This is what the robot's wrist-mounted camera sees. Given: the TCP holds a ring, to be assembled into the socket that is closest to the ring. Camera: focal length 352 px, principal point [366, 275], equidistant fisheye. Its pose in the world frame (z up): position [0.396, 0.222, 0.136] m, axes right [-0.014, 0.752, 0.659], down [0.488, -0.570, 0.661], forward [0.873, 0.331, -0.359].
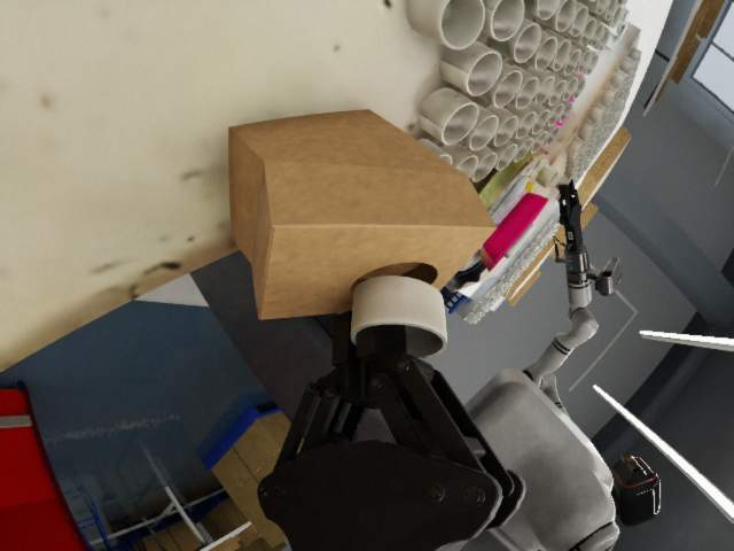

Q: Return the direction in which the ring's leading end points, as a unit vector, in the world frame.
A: [0.13, 0.68, -0.72]
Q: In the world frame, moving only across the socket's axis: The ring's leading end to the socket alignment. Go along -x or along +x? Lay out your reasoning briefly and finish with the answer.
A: Move right ≈ 0.4 mm, along [-0.23, 0.87, 0.43]
Move farther from the camera ≈ -1.8 mm, along [0.97, 0.21, 0.10]
x: 0.4 × -0.23 + -1.8 × 0.97 = -1.8 mm
Answer: -x
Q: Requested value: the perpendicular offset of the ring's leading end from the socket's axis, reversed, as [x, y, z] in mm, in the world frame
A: [-1.8, 0.0, 0.0]
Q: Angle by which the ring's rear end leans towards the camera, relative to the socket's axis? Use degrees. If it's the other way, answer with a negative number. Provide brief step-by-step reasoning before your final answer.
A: Leading end at [399, 299]
10 mm back along its center line: [399, 323]
If it were straight, that would be at [407, 323]
The difference has a component of 1.8 px closer to the camera
At about 0.9 px/mm, that's 1.8 / 0.9 = 2.0 mm
Its rear end leans asin(2.0 / 10) = 12° that way, so its leading end points farther from the camera
Answer: 12
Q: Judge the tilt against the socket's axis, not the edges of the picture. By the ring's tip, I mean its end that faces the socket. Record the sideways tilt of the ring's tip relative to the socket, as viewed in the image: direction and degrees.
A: Right, 15°
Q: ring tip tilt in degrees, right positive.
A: 15
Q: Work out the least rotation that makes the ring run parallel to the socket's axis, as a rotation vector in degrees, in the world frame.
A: [-17, 7, 3]
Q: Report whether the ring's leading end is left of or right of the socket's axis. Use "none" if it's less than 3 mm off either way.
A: none
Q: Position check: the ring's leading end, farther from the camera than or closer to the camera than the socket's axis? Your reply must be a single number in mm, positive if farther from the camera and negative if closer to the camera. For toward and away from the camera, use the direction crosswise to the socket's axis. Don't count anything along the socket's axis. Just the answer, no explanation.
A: 1.8
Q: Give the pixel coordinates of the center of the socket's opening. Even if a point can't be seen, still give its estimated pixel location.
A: [395, 283]
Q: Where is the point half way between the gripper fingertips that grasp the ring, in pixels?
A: [369, 309]
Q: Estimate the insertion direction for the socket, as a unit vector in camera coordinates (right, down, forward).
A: [-0.26, -0.85, 0.47]
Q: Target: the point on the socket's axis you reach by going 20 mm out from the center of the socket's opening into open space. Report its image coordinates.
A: [412, 333]
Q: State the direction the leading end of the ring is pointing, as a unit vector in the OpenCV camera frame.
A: [0.04, -0.80, 0.60]
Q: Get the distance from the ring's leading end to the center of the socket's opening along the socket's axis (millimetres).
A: 5.5 mm
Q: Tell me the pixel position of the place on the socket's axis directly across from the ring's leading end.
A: [399, 297]
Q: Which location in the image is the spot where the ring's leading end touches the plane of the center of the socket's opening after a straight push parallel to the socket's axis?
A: [395, 286]
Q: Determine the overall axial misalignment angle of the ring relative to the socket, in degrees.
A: 19 degrees
